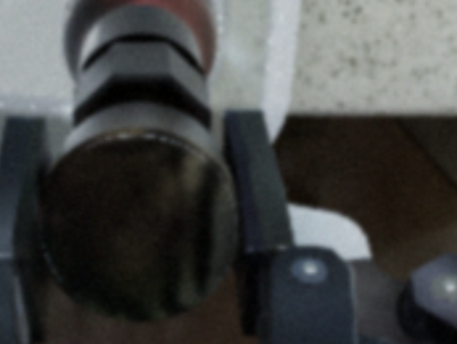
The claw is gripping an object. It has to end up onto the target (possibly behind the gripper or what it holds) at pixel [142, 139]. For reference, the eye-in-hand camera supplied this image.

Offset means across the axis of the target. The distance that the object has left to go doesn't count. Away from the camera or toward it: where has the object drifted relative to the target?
Away from it
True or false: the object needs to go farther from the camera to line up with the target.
False
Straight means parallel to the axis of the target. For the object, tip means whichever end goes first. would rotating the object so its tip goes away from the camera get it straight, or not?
no
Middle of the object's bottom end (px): (140, 188)
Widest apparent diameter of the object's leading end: 177 px
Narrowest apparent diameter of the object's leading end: 168 px
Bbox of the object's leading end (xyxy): [52, 102, 228, 270]
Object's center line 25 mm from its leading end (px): (138, 231)
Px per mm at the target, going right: 5.1
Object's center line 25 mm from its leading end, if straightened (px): (141, 258)
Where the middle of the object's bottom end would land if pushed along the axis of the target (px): (140, 173)
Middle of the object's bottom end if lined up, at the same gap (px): (142, 153)
